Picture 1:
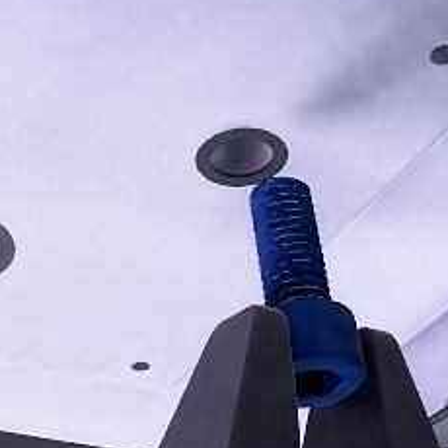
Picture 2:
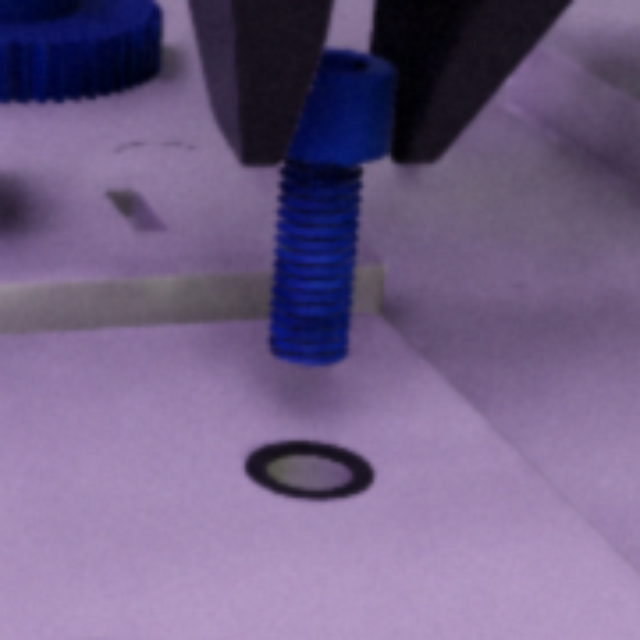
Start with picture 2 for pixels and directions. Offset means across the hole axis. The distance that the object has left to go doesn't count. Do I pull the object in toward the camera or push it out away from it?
Pull it in toward the camera, 6.1 mm.

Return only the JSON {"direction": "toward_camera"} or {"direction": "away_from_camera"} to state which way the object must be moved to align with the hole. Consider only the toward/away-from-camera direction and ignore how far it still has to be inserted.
{"direction": "toward_camera"}

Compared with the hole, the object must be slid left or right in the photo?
Right

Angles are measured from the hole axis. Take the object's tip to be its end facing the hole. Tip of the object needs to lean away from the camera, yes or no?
Yes

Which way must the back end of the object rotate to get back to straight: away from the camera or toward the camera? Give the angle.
Toward the camera, 2°

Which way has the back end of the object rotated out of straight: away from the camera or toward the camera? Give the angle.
Away from the camera, 2°
